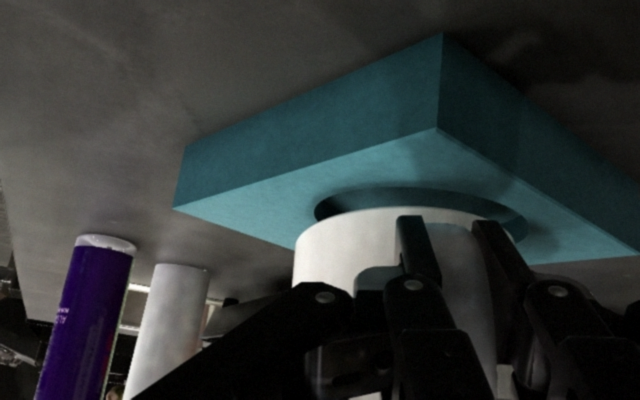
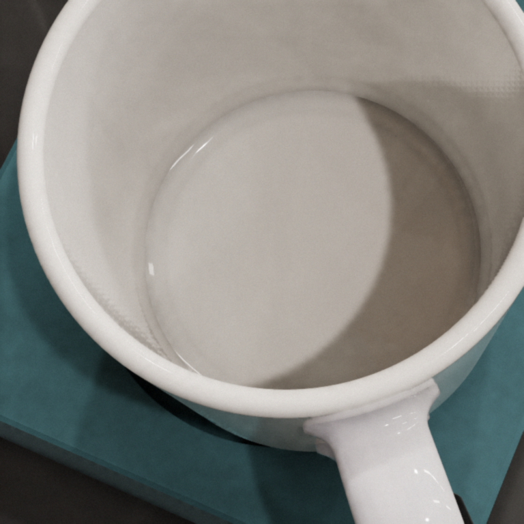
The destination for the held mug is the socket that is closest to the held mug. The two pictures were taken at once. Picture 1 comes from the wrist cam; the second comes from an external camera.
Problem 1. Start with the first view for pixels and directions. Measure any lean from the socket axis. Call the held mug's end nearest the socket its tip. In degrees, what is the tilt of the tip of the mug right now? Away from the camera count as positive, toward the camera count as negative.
+6°
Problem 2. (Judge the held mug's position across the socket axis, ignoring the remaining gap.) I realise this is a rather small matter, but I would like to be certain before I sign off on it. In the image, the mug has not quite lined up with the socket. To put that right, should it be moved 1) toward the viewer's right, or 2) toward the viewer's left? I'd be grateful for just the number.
1
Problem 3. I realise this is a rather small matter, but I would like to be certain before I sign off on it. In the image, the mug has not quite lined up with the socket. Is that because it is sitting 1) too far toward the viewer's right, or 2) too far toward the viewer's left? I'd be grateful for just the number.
2
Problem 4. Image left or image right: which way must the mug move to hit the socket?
Image right
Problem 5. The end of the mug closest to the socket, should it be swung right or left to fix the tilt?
It should be swung right.
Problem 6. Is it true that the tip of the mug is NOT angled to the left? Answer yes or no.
no
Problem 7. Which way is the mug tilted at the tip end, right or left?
Left
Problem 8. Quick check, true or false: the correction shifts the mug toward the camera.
False
